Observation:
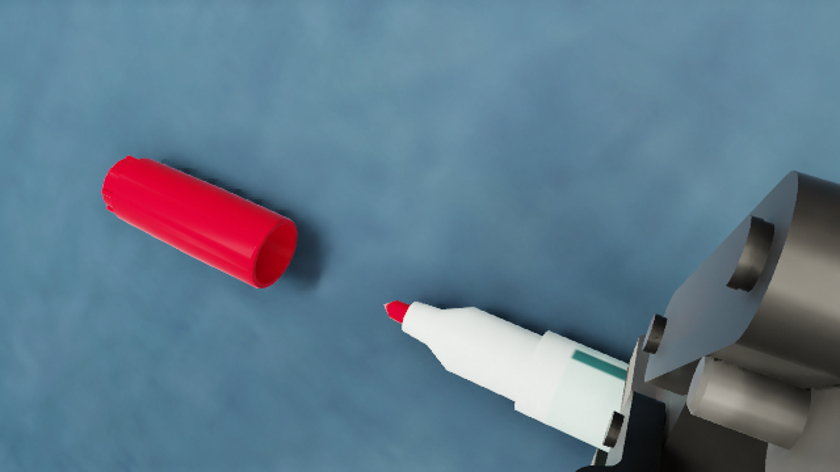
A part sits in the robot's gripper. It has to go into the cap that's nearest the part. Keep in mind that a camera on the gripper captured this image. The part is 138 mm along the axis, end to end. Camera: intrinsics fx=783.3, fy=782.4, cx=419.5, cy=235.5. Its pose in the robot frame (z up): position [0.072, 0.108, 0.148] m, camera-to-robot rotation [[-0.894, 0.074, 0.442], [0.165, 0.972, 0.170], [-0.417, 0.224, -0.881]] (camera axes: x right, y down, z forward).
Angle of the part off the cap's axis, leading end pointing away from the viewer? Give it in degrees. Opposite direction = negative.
1

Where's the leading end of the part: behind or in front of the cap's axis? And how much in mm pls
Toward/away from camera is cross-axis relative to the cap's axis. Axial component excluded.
Behind, 2 mm

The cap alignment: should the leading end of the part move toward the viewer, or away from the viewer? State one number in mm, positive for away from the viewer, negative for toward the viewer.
-2

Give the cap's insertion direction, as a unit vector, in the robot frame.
[0.89, -0.45, 0.00]

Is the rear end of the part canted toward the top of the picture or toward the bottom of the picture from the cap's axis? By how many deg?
Up, 1 degree

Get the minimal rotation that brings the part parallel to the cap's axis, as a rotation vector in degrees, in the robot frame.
[0, -1, -2]

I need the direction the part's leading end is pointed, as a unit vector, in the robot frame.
[0.90, -0.43, -0.01]

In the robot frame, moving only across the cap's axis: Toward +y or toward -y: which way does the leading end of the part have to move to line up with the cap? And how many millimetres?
-y, 1 mm
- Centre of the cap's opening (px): (275, 254)
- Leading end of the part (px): (383, 304)
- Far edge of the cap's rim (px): (288, 260)
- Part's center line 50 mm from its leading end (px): (607, 403)
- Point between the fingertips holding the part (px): (669, 434)
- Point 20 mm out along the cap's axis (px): (351, 290)
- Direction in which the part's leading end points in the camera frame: [-0.87, -0.35, 0.34]
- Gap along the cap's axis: 27 mm
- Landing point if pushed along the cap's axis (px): (279, 255)
